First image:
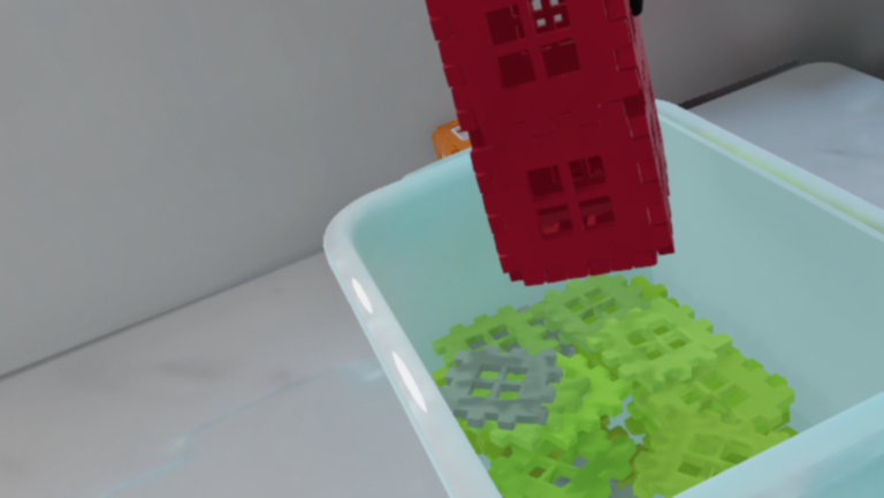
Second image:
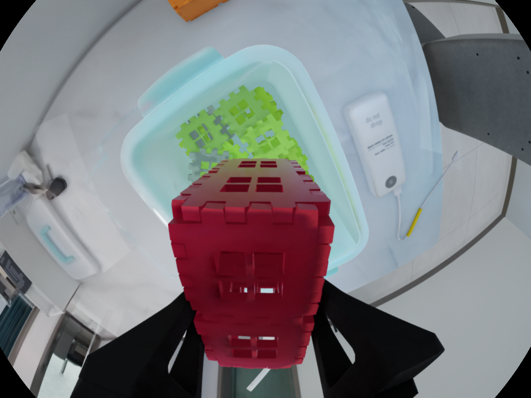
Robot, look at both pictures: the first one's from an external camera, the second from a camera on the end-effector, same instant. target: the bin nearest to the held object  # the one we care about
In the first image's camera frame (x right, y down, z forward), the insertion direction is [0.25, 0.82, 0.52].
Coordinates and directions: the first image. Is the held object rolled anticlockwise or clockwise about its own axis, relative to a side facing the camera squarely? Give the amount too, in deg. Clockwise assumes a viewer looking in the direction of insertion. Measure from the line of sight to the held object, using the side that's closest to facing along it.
Clockwise, 7 degrees
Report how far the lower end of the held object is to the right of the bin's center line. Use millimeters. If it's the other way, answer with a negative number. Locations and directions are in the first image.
1.5
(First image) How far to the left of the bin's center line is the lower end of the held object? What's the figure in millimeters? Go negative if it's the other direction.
-1.5
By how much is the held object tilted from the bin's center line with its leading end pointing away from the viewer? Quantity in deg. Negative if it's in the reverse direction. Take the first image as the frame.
-10
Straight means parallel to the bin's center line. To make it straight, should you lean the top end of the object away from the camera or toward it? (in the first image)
toward
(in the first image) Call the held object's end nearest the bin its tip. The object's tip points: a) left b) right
b
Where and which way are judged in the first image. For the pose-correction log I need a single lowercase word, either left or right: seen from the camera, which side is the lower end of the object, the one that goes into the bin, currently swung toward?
right
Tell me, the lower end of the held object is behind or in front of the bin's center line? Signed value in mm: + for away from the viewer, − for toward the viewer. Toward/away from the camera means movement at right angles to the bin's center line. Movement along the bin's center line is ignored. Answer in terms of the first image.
0.1
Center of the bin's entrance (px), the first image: (599, 252)
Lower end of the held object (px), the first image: (596, 214)
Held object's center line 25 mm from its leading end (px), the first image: (580, 150)
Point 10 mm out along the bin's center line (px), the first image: (594, 230)
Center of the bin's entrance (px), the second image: (257, 209)
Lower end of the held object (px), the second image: (259, 219)
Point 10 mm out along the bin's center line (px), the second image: (257, 215)
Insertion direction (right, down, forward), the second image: [-0.06, -0.48, 0.88]
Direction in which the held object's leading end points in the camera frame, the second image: [0.01, -0.33, 0.94]
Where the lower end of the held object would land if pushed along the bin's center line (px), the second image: (259, 209)
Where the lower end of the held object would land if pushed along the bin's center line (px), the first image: (602, 251)
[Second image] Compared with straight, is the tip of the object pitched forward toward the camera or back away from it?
The tip is pitched back away from the camera.
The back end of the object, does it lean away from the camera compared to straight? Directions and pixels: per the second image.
No
